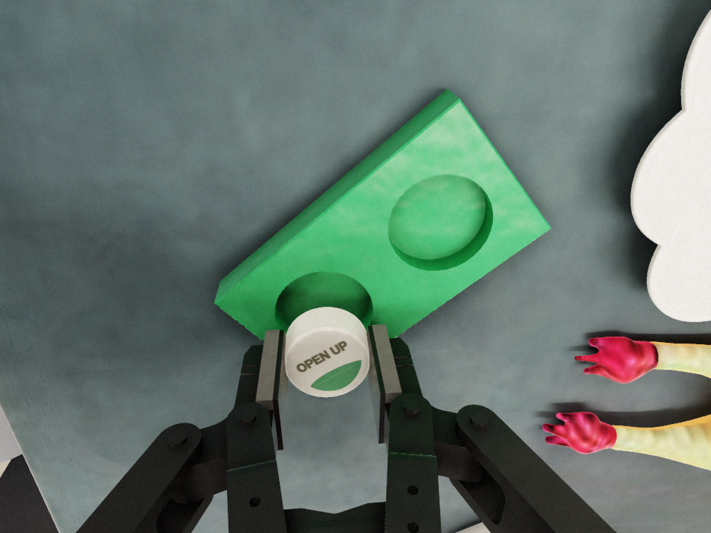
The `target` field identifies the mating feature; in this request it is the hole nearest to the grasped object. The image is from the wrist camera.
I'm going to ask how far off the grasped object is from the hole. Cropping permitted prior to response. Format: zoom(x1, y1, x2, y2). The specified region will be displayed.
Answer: zoom(230, 240, 420, 430)
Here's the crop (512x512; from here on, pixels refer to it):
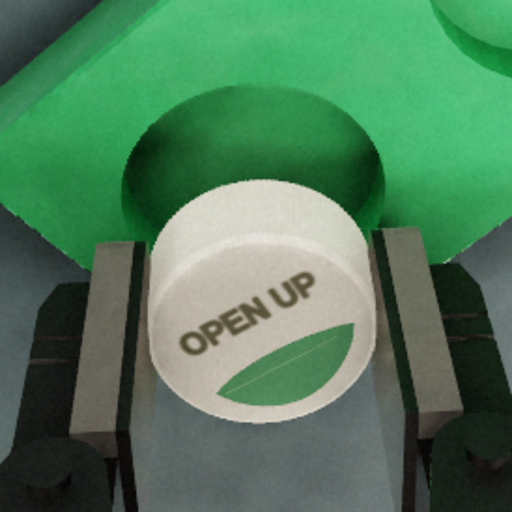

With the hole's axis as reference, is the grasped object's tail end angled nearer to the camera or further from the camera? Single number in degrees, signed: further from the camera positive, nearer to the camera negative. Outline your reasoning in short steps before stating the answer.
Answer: If it were straight, the grasped object would be seen about 39° from end-on
It's seen about 35° from end-on
Its tail end leans 39 - 35 = 4° nearer to the camera, so its leading end points further from the camera
=> -4

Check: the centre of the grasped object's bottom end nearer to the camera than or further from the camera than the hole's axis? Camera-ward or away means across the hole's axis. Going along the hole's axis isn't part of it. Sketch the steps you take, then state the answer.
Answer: Leading end at (260, 274), hole at (254, 196)
Gap along the axis ≈ 3.1 mm
Pushed straight in, it lands at (259, 260)
Its miss has a component of 63.9 px further from the camera
Scale that way ≈ 5.65 px/mm
Offset = 63.9 / 5.65 = 11.3 mm
=> further
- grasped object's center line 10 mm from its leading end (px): (262, 317)
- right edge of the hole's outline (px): (385, 189)
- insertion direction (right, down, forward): [-0.08, -0.51, 0.86]
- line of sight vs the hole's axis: 36 deg
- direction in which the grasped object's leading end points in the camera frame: [-0.08, -0.44, 0.89]
